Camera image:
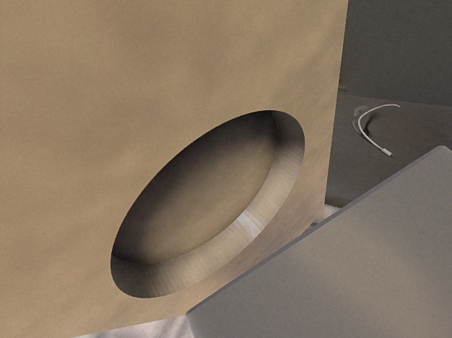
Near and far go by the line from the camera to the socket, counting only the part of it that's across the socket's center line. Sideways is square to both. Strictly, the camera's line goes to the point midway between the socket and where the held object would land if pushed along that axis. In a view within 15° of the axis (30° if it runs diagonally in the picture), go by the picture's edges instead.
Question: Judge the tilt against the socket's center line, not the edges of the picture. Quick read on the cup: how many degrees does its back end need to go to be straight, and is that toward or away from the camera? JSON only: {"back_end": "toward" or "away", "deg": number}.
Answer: {"back_end": "toward", "deg": 9}
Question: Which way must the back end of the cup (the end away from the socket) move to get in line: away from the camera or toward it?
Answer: Toward it
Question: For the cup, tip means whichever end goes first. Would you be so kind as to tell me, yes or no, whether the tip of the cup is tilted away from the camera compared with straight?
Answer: No
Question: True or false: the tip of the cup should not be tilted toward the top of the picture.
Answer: True
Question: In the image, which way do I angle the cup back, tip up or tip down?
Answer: Tip down
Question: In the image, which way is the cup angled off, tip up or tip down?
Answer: Tip up
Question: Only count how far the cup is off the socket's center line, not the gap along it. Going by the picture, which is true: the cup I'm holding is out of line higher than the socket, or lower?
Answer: higher
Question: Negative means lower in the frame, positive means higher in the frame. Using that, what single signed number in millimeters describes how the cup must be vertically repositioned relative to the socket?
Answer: -11.1 mm
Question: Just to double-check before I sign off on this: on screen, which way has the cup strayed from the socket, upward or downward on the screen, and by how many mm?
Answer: Upward, 11.1 mm
